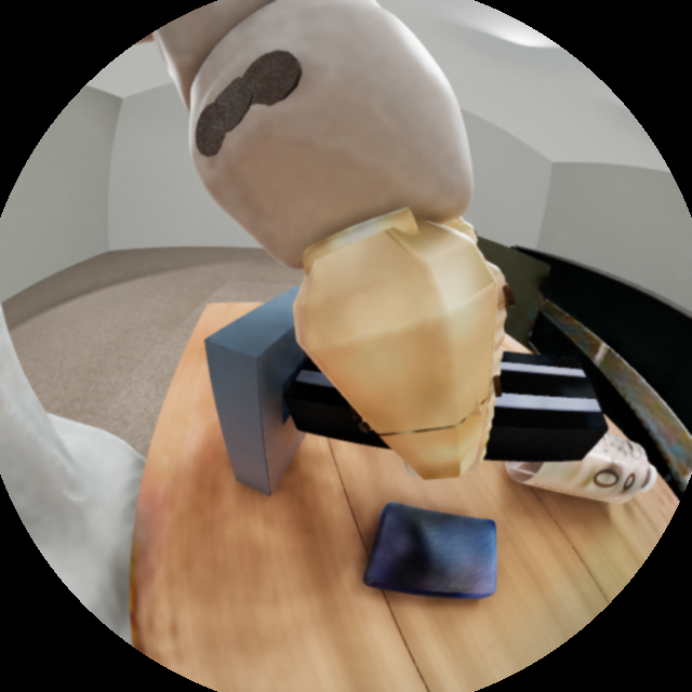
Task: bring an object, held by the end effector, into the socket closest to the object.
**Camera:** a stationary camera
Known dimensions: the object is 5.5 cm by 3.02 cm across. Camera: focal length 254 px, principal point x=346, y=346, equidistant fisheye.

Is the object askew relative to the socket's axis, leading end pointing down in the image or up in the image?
down
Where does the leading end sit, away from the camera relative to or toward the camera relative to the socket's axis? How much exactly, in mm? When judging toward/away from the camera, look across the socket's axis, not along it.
Hard to tell from this view: somewhere between 8.0 mm toward and 2.0 mm away. I'd look again from closer, or from another side.
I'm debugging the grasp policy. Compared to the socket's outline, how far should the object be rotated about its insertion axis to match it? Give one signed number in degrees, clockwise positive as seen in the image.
11°
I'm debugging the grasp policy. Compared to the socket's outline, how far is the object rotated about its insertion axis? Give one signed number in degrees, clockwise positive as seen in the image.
-11°
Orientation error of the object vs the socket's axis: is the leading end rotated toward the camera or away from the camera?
away
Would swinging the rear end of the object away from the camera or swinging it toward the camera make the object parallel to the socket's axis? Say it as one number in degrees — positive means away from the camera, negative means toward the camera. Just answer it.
10
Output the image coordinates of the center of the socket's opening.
x=303, y=378
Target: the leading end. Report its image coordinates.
x=309, y=379
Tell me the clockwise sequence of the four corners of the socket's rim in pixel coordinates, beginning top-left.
x=322, y=336, x=318, y=374, x=282, y=426, x=282, y=383
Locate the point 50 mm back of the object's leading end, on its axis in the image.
x=394, y=391
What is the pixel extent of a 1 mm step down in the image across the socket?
1.7
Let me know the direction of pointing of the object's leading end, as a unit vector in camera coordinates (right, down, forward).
[-0.95, -0.09, 0.31]
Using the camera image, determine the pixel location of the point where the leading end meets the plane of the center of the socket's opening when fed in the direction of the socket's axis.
x=303, y=378
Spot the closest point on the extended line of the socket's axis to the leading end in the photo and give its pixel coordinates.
x=309, y=379
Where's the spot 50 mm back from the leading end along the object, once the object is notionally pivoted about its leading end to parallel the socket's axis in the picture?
x=391, y=404
